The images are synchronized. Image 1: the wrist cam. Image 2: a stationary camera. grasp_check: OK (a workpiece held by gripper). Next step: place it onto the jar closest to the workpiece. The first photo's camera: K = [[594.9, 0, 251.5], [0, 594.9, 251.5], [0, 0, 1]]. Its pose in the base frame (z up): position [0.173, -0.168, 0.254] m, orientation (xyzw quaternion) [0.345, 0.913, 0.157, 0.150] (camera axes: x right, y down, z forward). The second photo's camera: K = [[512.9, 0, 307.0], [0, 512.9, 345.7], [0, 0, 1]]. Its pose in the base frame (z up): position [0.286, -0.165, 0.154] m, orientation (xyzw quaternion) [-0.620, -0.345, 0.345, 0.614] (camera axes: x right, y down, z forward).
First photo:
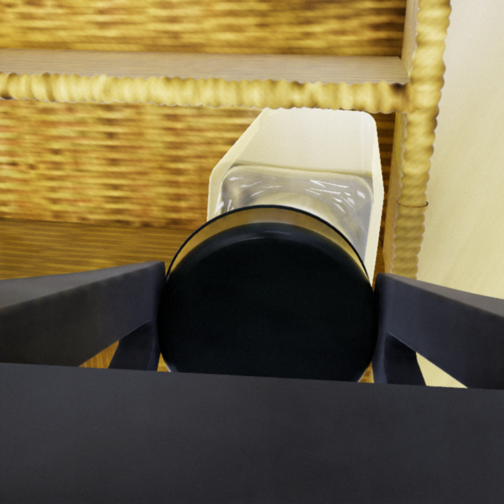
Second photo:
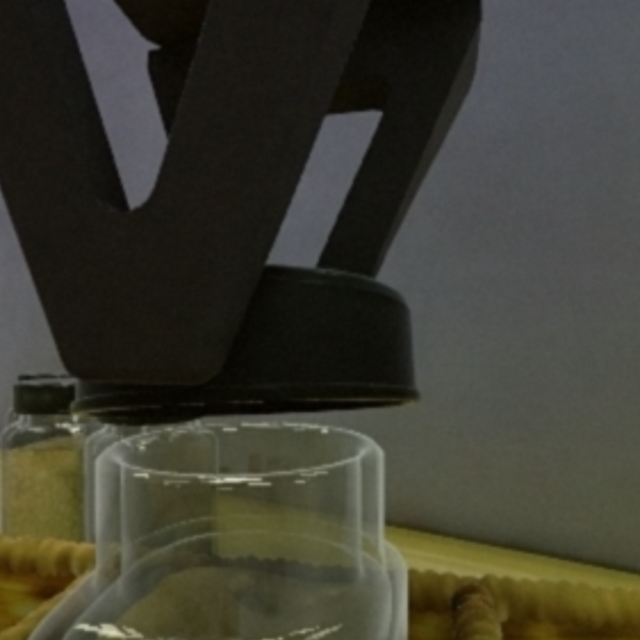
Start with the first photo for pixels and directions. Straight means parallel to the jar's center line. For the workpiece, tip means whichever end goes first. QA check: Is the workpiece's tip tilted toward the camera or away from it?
The tip is tilted 6° away from the camera.
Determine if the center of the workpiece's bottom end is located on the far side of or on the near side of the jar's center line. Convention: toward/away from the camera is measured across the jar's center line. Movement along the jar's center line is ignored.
far side
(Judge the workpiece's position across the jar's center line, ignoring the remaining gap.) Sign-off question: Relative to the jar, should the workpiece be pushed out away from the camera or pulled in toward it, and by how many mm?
In toward the camera, 2.3 mm
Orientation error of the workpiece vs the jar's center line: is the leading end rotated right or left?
left
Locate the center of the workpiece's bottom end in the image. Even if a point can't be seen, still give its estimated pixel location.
(266, 304)
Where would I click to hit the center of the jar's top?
(279, 287)
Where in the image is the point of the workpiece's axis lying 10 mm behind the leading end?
(267, 325)
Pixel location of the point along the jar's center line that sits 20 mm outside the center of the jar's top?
(266, 335)
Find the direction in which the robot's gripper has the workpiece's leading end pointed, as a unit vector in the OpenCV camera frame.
[0.01, -0.33, 0.94]
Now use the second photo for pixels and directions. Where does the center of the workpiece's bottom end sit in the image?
(252, 410)
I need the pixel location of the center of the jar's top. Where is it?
(244, 443)
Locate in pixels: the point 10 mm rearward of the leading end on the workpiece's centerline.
(250, 335)
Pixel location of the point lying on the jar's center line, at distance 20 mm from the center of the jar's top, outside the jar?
(243, 296)
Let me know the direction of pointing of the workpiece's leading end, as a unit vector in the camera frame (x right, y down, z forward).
[0.04, 0.99, -0.16]
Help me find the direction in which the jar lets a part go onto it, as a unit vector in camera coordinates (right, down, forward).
[0.00, 1.00, 0.01]
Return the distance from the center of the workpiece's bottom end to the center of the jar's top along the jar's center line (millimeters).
4.8 mm
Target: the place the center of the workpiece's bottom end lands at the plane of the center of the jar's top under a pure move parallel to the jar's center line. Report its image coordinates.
(252, 446)
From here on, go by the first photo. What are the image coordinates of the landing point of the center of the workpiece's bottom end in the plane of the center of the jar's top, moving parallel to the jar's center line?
(269, 293)
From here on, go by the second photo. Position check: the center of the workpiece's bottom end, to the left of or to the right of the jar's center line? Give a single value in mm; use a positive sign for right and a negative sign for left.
1.1
